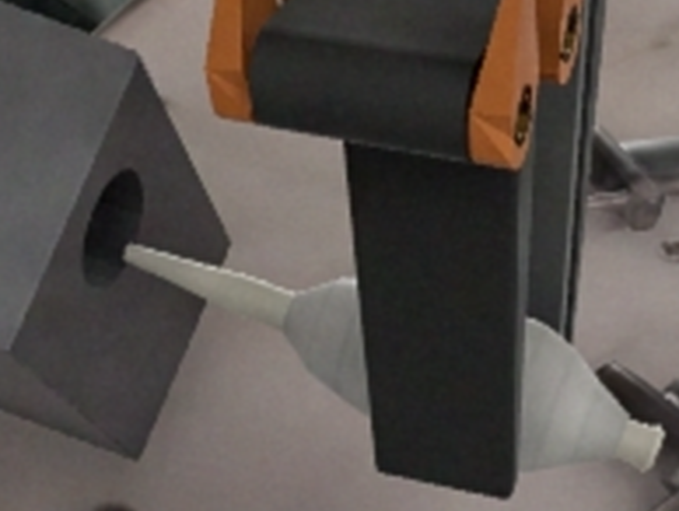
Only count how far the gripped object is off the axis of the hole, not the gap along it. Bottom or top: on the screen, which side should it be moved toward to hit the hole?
top
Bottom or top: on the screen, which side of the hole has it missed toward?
bottom
